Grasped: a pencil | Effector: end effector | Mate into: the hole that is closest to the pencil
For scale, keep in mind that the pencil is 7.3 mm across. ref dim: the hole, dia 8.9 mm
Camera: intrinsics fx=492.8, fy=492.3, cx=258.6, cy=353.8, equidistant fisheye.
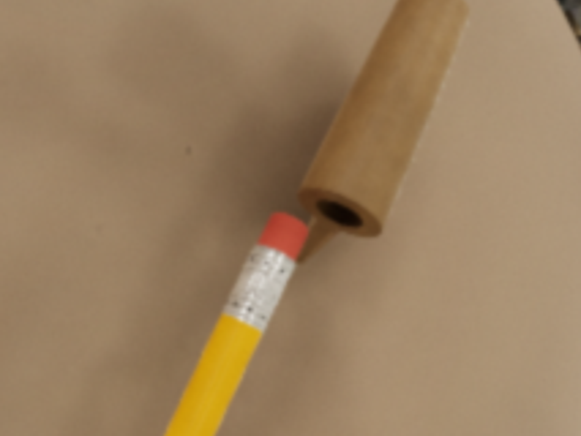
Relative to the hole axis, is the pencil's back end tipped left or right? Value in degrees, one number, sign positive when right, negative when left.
0
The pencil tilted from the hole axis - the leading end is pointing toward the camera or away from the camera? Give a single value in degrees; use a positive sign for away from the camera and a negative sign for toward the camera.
0
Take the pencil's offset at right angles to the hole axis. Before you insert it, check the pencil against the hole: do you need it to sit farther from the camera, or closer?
Farther
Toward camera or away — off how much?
4 mm toward the camera.
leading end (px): (290, 221)
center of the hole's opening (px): (339, 214)
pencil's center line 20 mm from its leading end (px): (237, 333)
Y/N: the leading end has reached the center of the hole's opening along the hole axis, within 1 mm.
no
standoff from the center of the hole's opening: 6 mm
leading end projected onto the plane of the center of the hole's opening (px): (306, 189)
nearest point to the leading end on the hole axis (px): (324, 245)
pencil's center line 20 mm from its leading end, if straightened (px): (236, 332)
